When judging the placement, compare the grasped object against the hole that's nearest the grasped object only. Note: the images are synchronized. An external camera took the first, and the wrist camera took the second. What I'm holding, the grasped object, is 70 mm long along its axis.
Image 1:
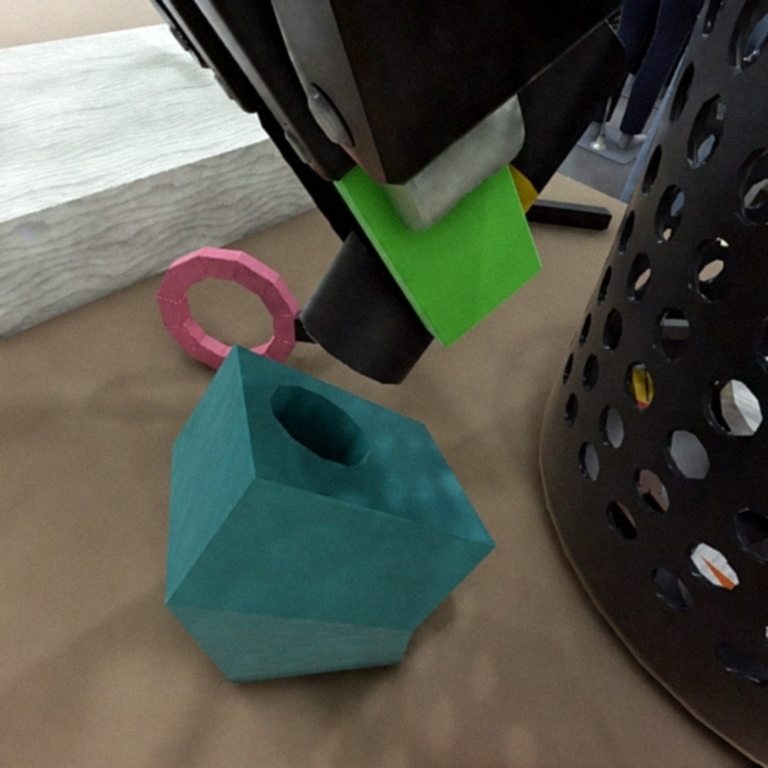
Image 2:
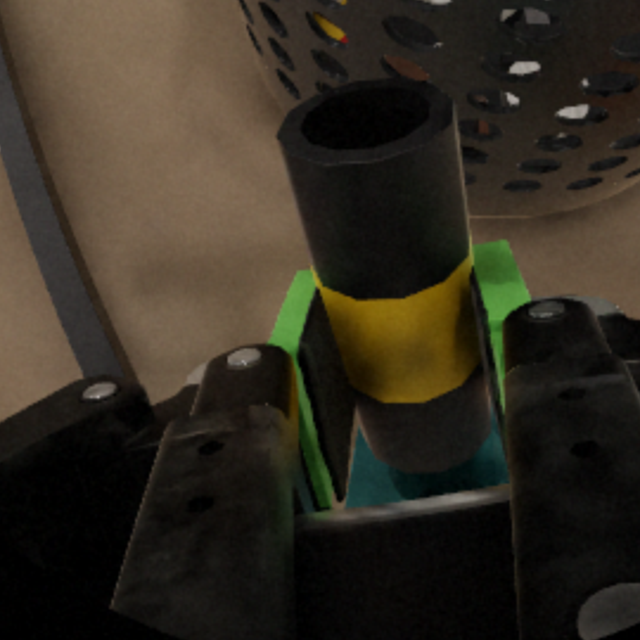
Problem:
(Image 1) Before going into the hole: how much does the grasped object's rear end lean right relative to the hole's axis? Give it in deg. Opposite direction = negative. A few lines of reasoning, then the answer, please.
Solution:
Leading end at (352, 347)
50 mm back along its center line: (494, 137)
If it were straight, that would be at (499, 140)
The difference has a component of 6.2 px left
At about 5.34 px/mm, that's 6.2 / 5.34 = 1.2 mm
Its rear end leans asin(1.2 / 50) = 1° that way, so its leading end points right
Answer: -1
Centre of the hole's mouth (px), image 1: (321, 423)
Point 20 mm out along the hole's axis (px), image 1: (370, 356)
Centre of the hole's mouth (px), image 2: (447, 461)
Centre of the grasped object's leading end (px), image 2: (427, 421)
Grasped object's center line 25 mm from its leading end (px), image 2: (408, 336)
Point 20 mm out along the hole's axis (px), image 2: (438, 405)
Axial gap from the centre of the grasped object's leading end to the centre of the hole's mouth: 19.3 mm
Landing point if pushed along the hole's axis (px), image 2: (437, 474)
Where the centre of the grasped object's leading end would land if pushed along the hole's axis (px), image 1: (306, 412)
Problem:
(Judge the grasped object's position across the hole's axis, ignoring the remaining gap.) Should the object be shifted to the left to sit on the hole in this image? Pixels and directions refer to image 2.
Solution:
No
